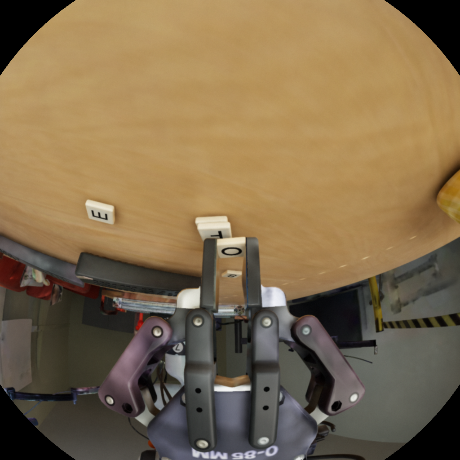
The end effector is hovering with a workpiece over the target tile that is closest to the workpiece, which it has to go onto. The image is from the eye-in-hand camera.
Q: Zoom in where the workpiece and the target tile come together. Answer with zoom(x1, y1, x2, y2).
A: zoom(150, 180, 280, 310)
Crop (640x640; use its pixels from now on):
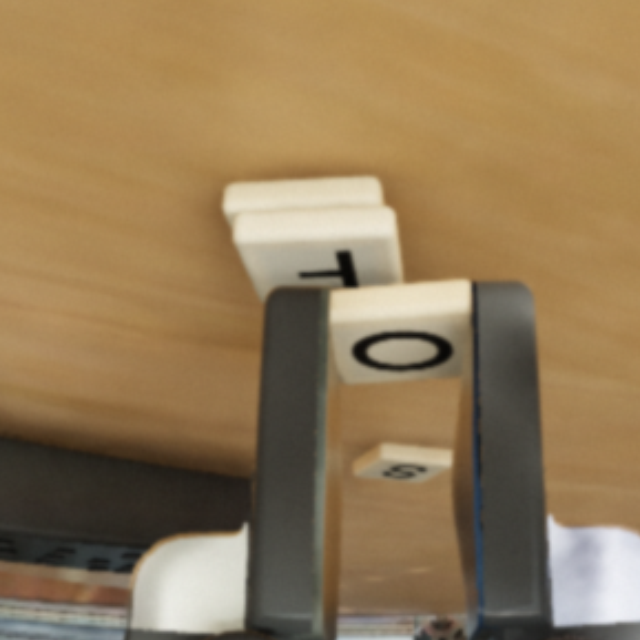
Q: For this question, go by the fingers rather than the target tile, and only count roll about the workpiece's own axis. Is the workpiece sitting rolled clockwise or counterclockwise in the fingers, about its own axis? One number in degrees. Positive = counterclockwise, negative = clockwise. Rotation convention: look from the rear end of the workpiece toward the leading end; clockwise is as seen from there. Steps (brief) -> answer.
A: Across its leading end, its midline runs from (323, 325) to (481, 313)
Square in the fingers, that would run from (321, 319) to (481, 320)
So it's rolled about 10° counterclockwise
=> 10
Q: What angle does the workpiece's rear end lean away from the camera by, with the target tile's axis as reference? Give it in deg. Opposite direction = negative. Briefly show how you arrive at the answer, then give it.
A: If it were straight, the workpiece would be seen about 67° from end-on
It's seen about 63° from end-on
Its rear end leans 67 - 63 = 4° closer to the camera, so its leading end points farther from the camera
=> -4
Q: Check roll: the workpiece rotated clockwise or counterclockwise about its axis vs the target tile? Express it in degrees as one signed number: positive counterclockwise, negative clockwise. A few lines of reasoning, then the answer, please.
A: Across its leading end, its midline runs from (323, 325) to (481, 313)
Matched to the target tile, that would run from (322, 322) to (481, 317)
So it's rolled about 6° counterclockwise
=> 6
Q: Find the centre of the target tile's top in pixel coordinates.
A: (322, 273)
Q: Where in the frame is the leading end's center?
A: (401, 320)
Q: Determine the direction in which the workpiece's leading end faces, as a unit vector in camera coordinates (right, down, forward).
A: [0.00, -0.85, 0.52]
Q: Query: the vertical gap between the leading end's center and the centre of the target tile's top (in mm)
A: 6.1
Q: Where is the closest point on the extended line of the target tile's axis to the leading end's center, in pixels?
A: (320, 320)
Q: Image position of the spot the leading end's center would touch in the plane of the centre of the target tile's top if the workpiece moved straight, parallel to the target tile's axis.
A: (400, 273)
